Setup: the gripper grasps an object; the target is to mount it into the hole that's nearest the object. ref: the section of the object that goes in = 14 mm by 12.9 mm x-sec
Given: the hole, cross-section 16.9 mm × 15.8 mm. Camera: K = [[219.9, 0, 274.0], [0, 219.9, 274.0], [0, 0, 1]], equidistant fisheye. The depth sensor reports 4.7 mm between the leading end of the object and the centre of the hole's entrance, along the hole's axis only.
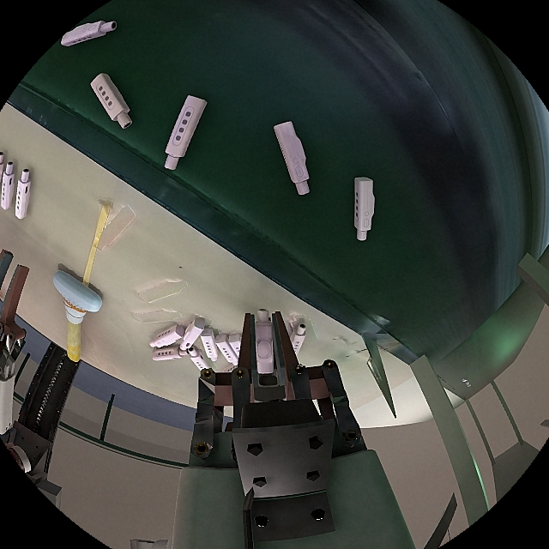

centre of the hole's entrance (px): (268,377)
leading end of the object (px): (265,370)
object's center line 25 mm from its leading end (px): (264,345)
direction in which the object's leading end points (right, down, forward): [0.03, 0.99, 0.12]
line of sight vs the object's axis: 58 deg
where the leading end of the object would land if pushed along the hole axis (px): (265,372)
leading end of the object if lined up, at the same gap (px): (268,375)
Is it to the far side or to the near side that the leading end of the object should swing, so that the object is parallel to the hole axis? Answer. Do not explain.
far side
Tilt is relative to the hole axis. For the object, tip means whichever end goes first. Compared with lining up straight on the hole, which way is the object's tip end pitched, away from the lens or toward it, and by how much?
Toward the lens, 29°
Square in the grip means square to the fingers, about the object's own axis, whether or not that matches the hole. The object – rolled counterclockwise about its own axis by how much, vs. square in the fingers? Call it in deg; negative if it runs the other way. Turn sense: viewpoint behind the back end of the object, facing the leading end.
-3
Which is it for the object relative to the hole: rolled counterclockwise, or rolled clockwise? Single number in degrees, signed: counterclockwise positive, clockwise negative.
0
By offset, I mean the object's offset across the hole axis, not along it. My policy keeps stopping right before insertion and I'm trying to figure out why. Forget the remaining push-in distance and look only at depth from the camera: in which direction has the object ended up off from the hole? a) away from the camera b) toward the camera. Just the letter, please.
a
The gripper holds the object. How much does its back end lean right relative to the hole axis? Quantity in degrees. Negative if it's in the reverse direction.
-2
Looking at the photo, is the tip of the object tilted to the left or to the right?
To the right.
